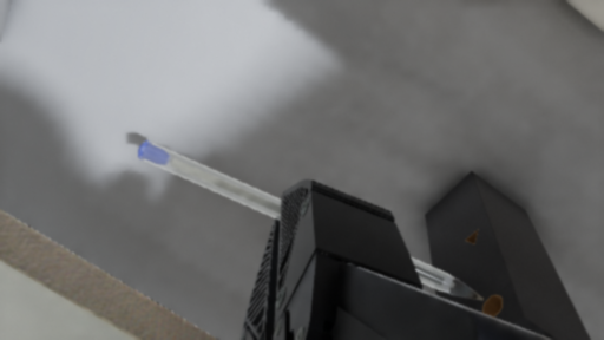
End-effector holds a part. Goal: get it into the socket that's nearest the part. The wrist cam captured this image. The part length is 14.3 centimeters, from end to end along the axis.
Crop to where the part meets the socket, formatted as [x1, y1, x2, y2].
[410, 200, 530, 320]
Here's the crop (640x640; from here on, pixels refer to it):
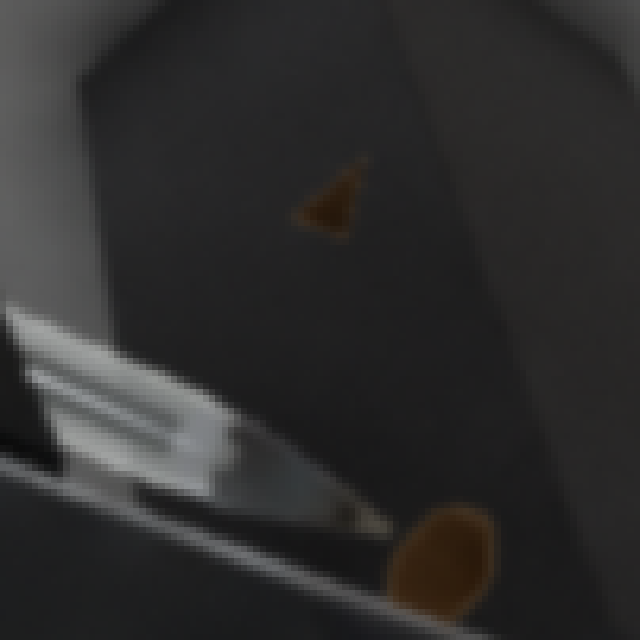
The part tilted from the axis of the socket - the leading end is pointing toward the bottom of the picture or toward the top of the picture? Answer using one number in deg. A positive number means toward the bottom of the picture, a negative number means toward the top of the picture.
-10
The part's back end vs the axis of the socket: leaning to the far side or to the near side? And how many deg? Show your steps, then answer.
If it were straight, the part would be seen about 55° from end-on
It's seen about 62° from end-on
Its back end leans 62 - 55 = 7° to the far side, so its leading end points to the near side
=> 7 degrees to the far side
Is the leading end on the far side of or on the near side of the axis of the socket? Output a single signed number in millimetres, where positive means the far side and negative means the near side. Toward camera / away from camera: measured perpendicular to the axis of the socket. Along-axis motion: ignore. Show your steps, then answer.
Leading end at (387,530), socket at (440,568)
Gap along the axis ≈ 2.2 mm
Pushed straight in, it lands at (409,545)
Its miss has a component of 38.6 px to the far side
Scale that way ≈ 9.19 px/mm
Offset = 38.6 / 9.19 = 4.2 mm
=> 4.2
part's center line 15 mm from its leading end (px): (199,448)
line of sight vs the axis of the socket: 54 degrees
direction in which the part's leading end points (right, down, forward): [0.91, 0.41, 0.03]
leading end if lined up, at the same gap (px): (417,553)
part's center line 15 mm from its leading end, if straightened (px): (228,423)
